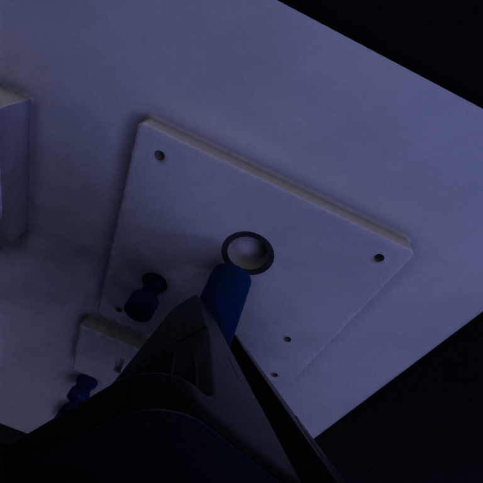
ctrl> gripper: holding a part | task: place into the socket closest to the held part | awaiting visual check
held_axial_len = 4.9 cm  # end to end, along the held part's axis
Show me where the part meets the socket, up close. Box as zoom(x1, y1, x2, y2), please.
zoom(180, 210, 310, 340)
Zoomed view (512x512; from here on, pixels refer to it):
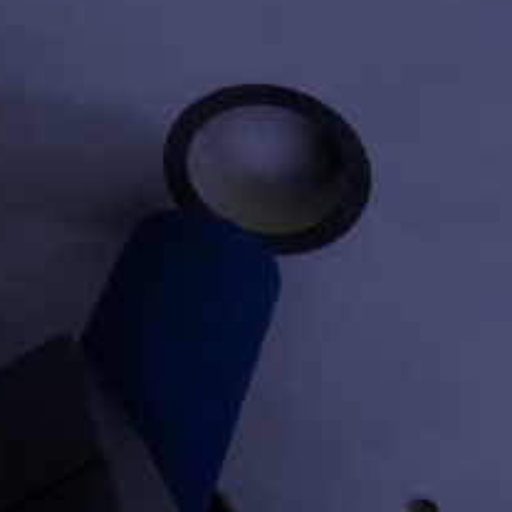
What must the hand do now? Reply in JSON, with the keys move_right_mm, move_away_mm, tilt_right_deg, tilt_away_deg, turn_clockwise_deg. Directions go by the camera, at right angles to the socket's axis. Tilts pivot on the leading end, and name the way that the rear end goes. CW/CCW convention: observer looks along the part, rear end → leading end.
{"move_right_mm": 3.5, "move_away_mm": -4.0, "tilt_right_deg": 4, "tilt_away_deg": -8, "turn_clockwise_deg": 0}
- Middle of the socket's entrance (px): (265, 173)
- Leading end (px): (203, 264)
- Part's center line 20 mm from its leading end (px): (138, 427)
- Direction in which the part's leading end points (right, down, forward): [0.26, -0.64, 0.72]
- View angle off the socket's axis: 37°
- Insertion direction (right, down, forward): [0.17, -0.55, 0.82]
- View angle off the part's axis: 50°
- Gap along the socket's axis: 12 mm
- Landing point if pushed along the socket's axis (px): (225, 193)
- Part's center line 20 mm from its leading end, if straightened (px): (158, 411)
